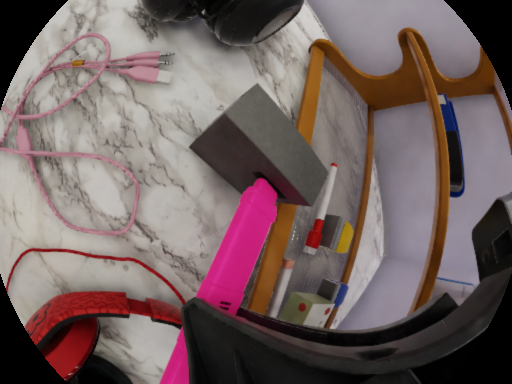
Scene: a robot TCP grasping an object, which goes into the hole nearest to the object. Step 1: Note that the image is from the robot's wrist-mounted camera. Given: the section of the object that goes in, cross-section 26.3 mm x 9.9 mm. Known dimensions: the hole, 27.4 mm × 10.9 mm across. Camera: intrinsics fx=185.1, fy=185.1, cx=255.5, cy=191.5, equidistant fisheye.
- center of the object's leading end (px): (268, 185)
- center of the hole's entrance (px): (269, 185)
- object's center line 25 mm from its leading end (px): (253, 221)
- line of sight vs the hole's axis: 68 deg
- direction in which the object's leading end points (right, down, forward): [0.37, -0.83, 0.41]
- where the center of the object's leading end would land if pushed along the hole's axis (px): (269, 183)
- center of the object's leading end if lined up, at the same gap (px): (268, 187)
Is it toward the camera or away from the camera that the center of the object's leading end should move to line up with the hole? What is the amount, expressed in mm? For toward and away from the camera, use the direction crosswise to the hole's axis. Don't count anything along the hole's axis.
3 mm away
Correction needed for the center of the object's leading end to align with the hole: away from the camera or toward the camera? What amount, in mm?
3 mm away
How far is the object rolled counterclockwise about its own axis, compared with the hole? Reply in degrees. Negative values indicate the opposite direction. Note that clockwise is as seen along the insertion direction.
-13
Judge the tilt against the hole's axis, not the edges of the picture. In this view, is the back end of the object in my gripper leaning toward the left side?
No
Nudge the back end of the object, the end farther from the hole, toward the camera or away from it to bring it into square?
Away from it
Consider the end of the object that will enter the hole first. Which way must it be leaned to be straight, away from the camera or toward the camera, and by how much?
Toward the camera, 7°
